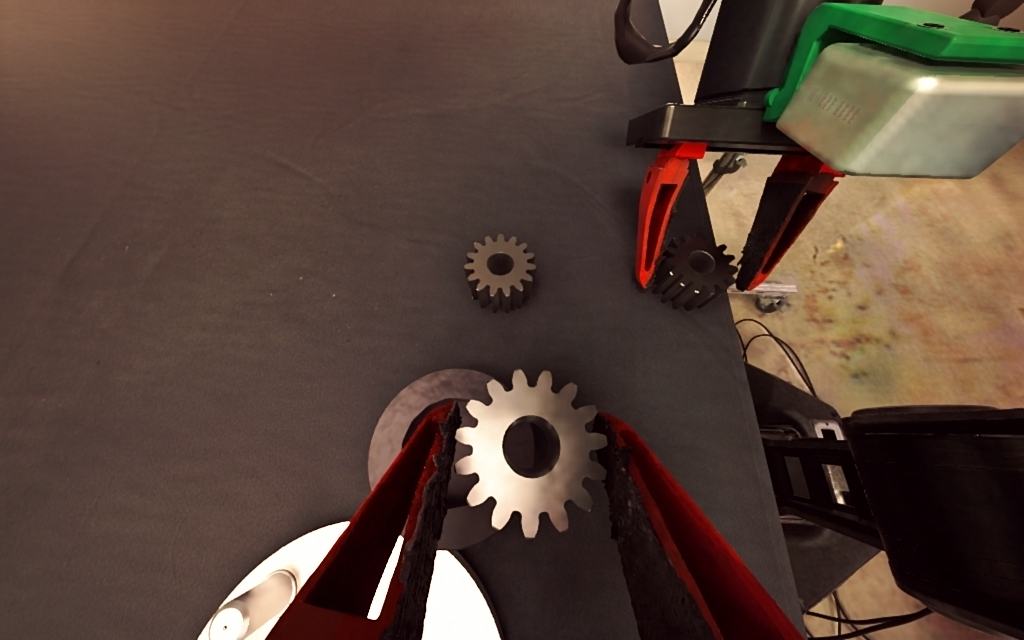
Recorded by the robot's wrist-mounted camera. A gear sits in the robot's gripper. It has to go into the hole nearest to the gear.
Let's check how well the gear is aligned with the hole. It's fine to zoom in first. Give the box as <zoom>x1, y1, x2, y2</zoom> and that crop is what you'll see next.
<zoom>300, 240, 650, 590</zoom>
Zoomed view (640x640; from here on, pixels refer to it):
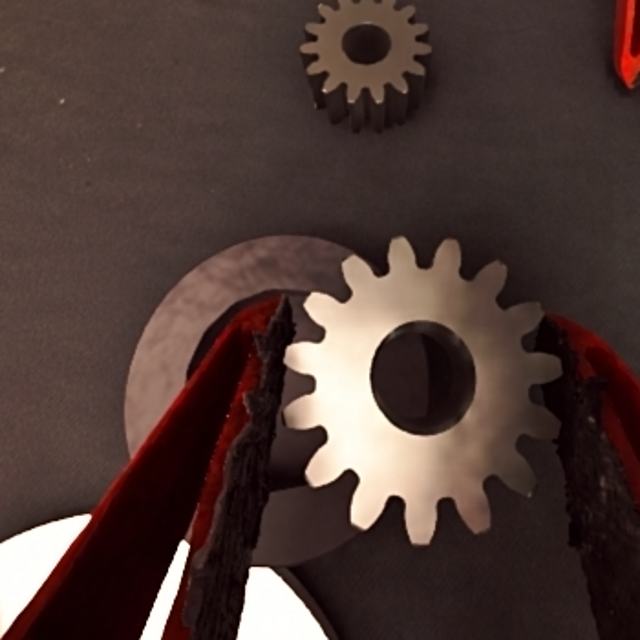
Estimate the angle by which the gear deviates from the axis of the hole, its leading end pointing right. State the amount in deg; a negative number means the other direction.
0
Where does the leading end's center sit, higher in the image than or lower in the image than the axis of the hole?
higher
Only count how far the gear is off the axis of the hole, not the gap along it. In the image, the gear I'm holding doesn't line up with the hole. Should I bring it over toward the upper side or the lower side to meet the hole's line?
lower
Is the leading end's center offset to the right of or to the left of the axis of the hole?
right
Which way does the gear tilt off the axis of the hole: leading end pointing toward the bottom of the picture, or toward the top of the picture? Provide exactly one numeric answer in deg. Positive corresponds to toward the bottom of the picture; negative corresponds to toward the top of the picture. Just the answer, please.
0
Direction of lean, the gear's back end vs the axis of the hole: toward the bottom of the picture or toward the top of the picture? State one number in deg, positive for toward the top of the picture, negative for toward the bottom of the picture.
0
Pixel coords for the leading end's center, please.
(413, 373)
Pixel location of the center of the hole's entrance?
(278, 383)
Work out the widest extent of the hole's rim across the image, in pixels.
205
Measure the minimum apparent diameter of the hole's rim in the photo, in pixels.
183
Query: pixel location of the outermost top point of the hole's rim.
(284, 288)
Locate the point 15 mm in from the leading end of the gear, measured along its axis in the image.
(418, 375)
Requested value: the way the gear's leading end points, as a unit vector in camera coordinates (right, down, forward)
[-0.01, 0.37, 0.93]
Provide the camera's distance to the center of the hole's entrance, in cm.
14.2 cm
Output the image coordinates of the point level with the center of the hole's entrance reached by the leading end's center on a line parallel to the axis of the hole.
(407, 372)
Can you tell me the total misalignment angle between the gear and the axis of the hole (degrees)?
0
